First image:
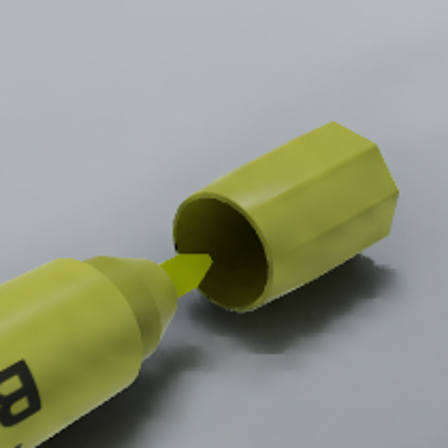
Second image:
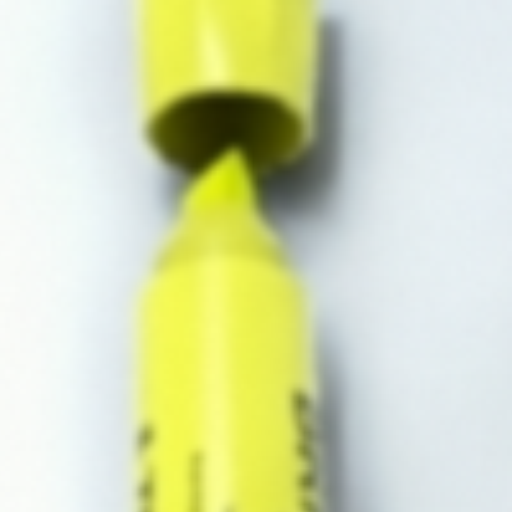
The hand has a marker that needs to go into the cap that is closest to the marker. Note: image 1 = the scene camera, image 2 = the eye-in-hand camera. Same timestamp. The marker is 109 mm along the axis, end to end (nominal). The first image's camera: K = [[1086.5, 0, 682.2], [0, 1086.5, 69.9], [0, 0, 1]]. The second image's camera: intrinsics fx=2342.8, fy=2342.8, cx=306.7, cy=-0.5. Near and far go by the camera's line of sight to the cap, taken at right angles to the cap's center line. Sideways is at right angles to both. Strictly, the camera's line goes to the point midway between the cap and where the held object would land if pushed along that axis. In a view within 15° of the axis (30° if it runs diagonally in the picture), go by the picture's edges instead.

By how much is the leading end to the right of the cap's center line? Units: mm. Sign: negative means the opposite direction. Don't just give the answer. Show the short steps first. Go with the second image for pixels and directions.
Leading end at [221, 158], cap at [227, 134]
Gap along the axis ≈ 2.6 mm
Pushed straight in, it lands at [221, 135]
Its miss has a component of 5.5 px to the left
Scale that way ≈ 10.38 px/mm
Offset = 5.5 / 10.38 = 0.5 mm
Answer: -0.5

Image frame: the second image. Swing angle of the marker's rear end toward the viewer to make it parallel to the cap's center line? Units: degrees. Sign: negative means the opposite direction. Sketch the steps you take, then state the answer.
Leading end at [221, 158]
30 mm back along its center line: [231, 439]
If it were straight, that would be at [225, 442]
The difference has a component of 2.3 px toward the viewer
At about 5.27 px/mm, that's 2.3 / 5.27 = 0.4 mm
Its rear end leans asin(0.4 / 30) = 1° that way, so its leading end points away from the viewer
Answer: -1

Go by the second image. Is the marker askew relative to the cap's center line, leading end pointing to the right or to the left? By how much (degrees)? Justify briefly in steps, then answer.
Leading end at [221, 158]
30 mm back along its center line: [231, 439]
If it were straight, that would be at [225, 442]
The difference has a component of 6.0 px to the right
At about 11.39 px/mm, that's 6.0 / 11.39 = 0.5 mm
Its rear end leans asin(0.5 / 30) = 1° that way, so its leading end points to the left
Answer: Left, 1°

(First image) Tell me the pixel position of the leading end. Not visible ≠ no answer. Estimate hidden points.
[201, 262]

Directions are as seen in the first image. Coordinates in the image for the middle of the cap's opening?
[221, 253]

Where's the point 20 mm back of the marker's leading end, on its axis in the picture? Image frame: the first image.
[55, 342]

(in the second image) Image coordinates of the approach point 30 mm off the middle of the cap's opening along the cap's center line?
[231, 414]

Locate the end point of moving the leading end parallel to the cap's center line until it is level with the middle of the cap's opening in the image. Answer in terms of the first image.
[217, 253]
